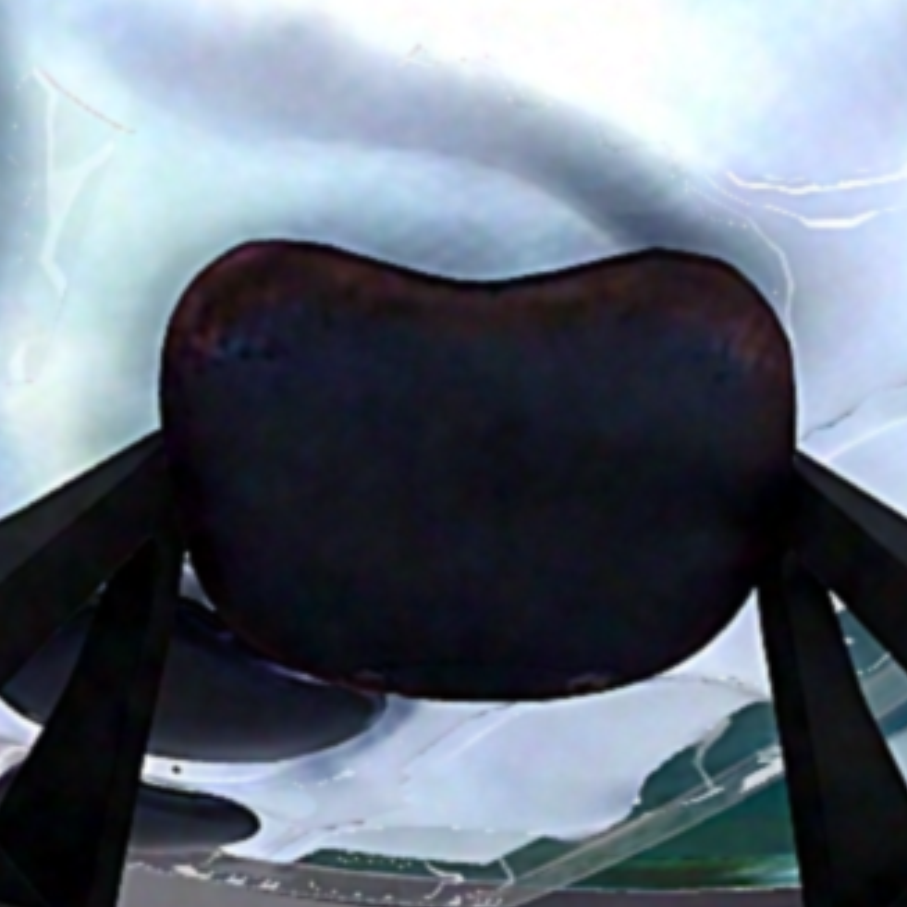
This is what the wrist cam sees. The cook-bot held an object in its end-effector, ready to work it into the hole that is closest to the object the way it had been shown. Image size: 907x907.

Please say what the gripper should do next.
Swing the object's back end 6° right and 10° away from the camera, pivoting on its leading end. Shift the object 5 mm left. Then slide it straight in.
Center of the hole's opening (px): x=427, y=433
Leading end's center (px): x=470, y=499
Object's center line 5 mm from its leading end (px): x=468, y=527
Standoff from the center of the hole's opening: 12 mm
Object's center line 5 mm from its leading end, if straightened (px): x=473, y=532
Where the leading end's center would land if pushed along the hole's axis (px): x=463, y=431
